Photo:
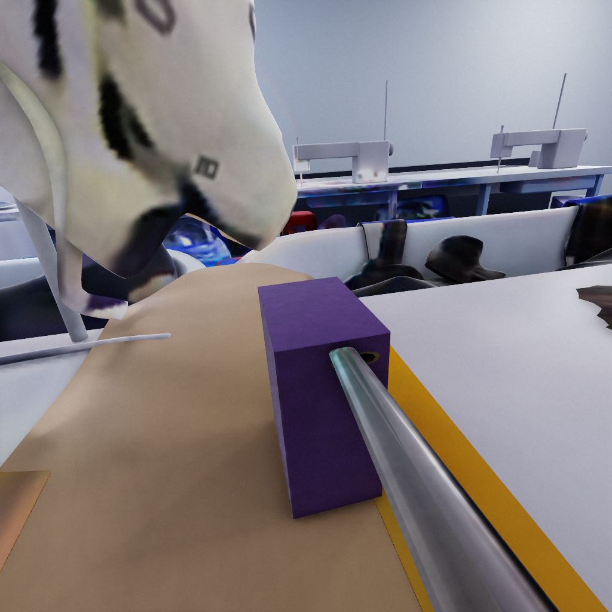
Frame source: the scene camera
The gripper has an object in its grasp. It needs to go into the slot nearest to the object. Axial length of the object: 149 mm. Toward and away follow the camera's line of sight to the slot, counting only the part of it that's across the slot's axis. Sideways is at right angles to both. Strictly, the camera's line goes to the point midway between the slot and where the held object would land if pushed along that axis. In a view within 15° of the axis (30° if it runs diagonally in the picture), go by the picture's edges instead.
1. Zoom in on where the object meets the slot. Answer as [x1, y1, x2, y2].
[240, 300, 390, 450]
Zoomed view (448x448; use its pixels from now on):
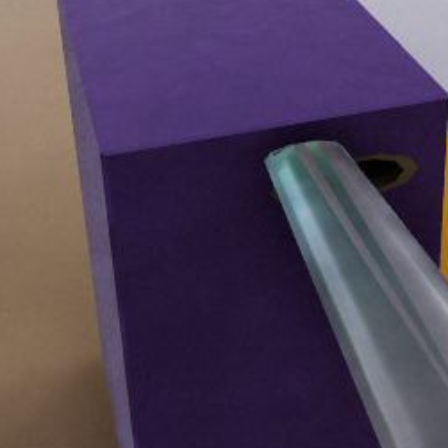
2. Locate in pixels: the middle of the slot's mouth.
(345, 180)
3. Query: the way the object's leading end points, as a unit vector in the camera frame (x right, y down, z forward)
[-0.21, -0.39, 0.90]
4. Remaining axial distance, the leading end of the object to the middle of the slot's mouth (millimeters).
1.8 mm
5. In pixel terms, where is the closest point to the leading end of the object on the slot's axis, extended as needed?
(351, 189)
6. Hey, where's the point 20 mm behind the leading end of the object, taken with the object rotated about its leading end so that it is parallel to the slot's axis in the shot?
(382, 282)
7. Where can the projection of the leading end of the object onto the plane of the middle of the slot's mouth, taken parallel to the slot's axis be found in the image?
(295, 140)
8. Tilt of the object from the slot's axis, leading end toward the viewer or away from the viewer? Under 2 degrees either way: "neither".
neither
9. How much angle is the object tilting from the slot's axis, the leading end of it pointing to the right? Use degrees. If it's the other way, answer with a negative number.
1
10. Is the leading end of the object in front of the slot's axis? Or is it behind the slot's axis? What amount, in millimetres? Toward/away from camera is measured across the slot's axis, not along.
In front, 7.3 mm
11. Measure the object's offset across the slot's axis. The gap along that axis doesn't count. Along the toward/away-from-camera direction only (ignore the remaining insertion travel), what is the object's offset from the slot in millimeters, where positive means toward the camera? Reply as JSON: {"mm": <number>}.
{"mm": 7.3}
